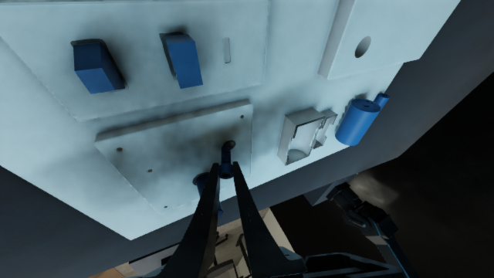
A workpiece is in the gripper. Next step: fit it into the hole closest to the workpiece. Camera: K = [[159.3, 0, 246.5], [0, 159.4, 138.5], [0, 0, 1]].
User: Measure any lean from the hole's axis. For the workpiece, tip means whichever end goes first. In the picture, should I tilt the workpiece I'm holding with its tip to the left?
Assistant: Yes

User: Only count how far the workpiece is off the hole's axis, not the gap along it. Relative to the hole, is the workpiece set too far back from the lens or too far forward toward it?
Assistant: Too far forward toward the lens, 3.0 mm.

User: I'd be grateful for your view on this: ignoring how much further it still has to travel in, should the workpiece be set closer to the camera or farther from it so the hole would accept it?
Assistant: farther
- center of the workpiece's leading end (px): [225, 147]
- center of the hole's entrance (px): [229, 145]
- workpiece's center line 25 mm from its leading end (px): [226, 172]
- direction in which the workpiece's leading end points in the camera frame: [-0.09, -0.77, 0.63]
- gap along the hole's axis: 3.3 mm
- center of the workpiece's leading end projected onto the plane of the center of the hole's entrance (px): [224, 145]
